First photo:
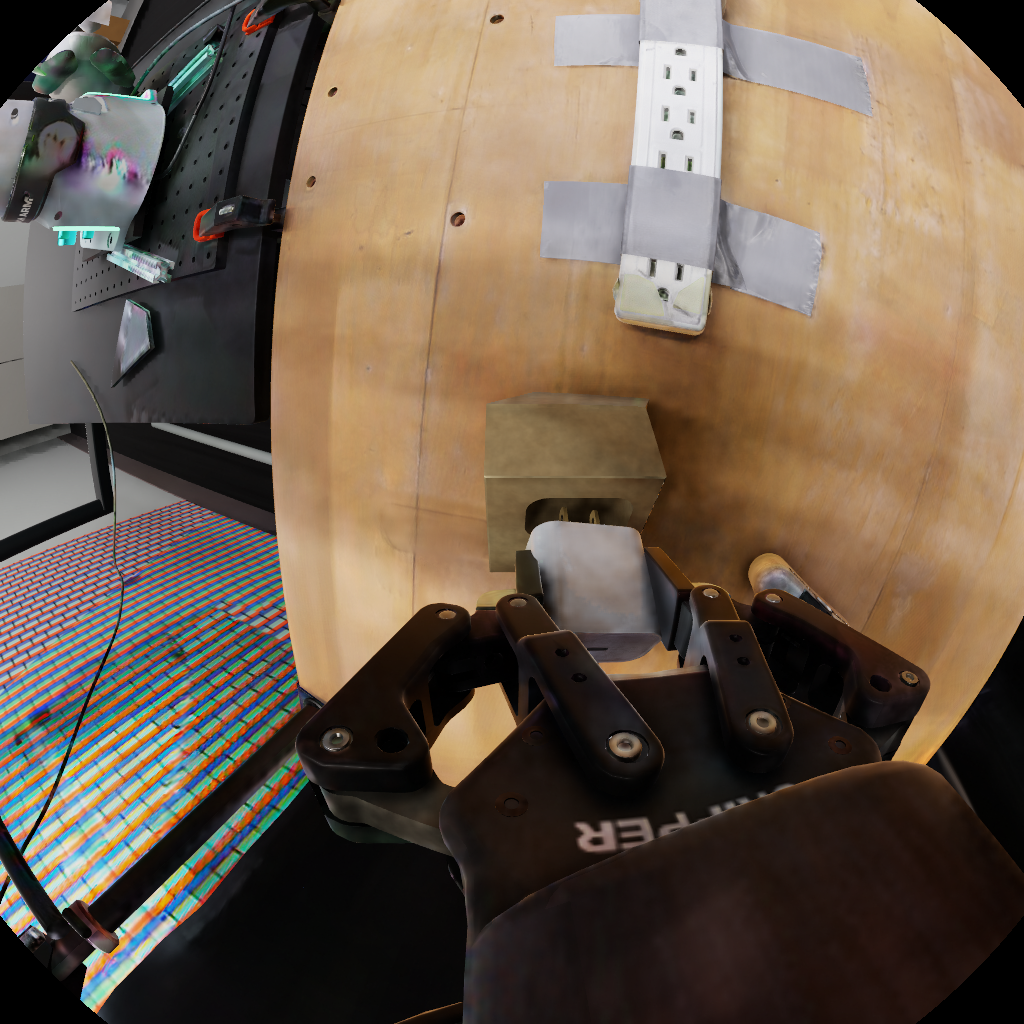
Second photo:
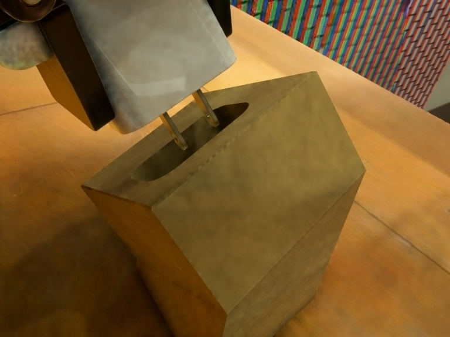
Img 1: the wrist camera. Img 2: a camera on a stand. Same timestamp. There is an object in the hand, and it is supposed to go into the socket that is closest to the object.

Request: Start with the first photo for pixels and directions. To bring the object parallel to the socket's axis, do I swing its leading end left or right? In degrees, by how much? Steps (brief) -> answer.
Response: Leading end at [577, 511]
50 mm back along its center line: [593, 627]
If it were straight, that would be at [590, 631]
The difference has a component of 2.9 px right
At about 2.95 px/mm, that's 2.9 / 2.95 = 1.0 mm
Its rear end leans asin(1.0 / 50) = 1° that way, so its leading end points left
Answer: Right, 1°
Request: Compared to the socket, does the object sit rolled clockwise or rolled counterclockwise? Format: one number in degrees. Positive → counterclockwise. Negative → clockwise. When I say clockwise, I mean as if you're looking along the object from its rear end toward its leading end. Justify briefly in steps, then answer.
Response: Across its leading end, its midline runs from [560, 509] to [594, 512]
Matched to the socket, that would run from [560, 511] to [595, 510]
So it's rolled about 9° clockwise
Answer: -9
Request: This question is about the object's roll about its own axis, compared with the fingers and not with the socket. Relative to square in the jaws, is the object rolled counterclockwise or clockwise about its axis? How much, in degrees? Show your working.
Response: Across its leading end, its midline runs from [560, 509] to [594, 512]
Square in the fingers, that would run from [560, 511] to [595, 510]
So it's rolled about 9° clockwise
Answer: Clockwise, 9°
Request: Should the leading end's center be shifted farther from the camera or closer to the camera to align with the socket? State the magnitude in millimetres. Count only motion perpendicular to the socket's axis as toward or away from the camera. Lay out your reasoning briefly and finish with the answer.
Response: The first photo: leading end at [577, 511], socket at [578, 519]
The second photo: leading end at [200, 136], socket at [189, 139]
Let g be the gap along the axis, d the offset away from the first photo's camera, and s the offset to the right in the first photo
s ≈ 0.2 mm
In the first photo it looks -3.1 mm out along the axis: 0.83 g + 0.55 d = -3.1
In the second photo it looks 3.4 mm across the axis (right is positive): -0.56 d - 0.83 s = 3.4
Solving: g = 0.5 mm, d = -6.4 mm
Answer: Farther, 6.4 mm
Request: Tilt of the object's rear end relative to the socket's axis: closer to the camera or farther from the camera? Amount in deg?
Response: Closer, 3°
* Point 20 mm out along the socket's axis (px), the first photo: [583, 562]
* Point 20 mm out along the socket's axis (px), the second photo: [156, 88]
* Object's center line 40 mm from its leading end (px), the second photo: [130, 22]
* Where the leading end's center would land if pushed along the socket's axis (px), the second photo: [200, 137]
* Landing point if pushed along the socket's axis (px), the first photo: [577, 510]
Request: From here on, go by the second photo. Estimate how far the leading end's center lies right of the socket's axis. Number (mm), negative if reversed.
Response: 3.4
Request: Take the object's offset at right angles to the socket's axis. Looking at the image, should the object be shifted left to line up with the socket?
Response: Yes
